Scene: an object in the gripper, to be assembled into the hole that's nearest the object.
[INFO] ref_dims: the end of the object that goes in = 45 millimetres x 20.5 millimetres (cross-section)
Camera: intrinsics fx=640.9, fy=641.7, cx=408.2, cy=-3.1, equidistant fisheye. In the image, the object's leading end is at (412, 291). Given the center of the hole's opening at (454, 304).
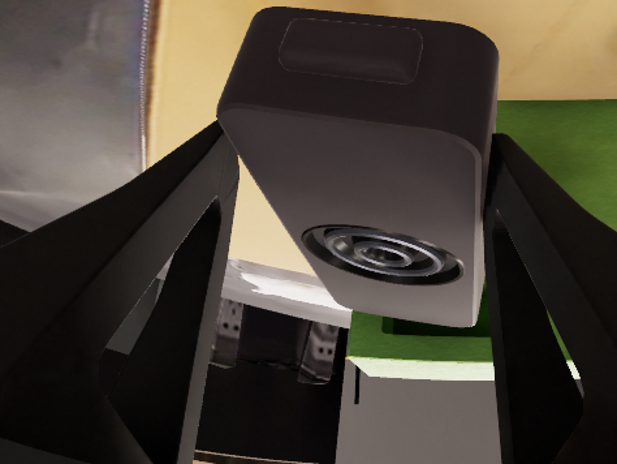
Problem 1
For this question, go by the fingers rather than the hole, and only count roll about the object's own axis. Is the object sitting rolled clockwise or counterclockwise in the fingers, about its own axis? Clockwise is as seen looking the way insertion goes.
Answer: Clockwise

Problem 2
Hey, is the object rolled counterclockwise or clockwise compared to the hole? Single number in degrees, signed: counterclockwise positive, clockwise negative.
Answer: -7.2

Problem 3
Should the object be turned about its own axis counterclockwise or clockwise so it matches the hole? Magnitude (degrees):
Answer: Counterclockwise, 7.2°

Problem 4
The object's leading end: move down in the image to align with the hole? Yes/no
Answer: Yes

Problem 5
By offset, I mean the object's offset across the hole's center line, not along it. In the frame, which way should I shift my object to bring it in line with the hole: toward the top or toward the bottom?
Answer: bottom

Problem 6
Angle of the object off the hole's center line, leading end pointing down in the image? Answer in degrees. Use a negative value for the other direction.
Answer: +1.2
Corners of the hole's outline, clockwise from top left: (385, 270), (525, 273), (526, 336), (380, 333)
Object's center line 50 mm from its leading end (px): (395, 240)
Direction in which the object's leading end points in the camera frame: [0.09, 0.66, 0.74]

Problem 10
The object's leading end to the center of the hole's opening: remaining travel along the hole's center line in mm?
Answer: Can't tell exactly when looking along the axis: roughly 0 to 9 mm. A side view would help.
